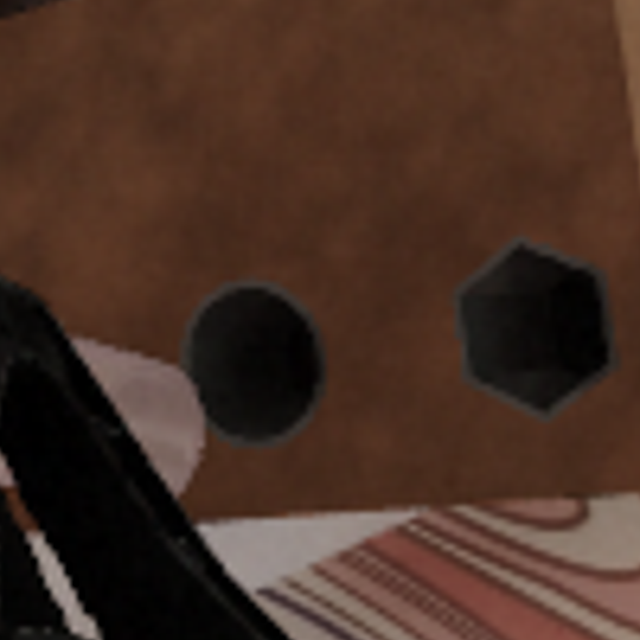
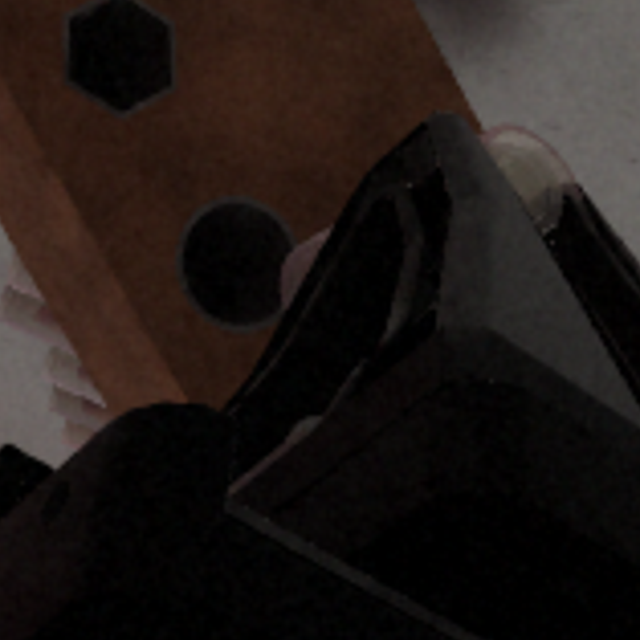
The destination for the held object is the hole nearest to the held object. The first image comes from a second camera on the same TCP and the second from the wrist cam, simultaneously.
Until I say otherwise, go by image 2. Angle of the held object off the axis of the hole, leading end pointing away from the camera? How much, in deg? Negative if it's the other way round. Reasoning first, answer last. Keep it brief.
If it were straight, the held object would be seen about 29° from end-on
It's seen about 42° from end-on
Its back end leans 42 - 29 = 13° away from the camera, so its leading end points towards the camera
Answer: -13
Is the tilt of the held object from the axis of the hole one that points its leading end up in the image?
No
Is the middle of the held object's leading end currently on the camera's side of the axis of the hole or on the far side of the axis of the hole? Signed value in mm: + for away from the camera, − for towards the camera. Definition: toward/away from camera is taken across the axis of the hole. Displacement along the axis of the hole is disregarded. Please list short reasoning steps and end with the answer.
Image 2: leading end at (331, 299), hole at (239, 263)
Image 1: leading end at (144, 437), hole at (251, 364)
Let g be the gap along the axis, d the offset away from image 2's camera, and s the offset downward in image 2
s ≈ 7.8 mm
In image 2 it looks 9.2 mm out along the axis: 0.44 g + 0.9 d - 0.03 s = 9.2
In image 1 it looks 11.0 mm out along the axis: 0.53 g - 0.19 d - 0.82 s = 11.0
Solving: g = 31.1 mm, d = -4.7 mm
Answer: -4.7
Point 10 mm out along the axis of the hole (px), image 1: (201, 368)
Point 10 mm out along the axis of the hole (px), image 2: (271, 253)
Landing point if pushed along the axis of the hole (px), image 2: (226, 326)
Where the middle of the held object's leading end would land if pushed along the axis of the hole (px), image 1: (307, 416)
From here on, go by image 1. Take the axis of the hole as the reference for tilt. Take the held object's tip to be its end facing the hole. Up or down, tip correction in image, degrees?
Up 15°
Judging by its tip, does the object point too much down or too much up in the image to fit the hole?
down
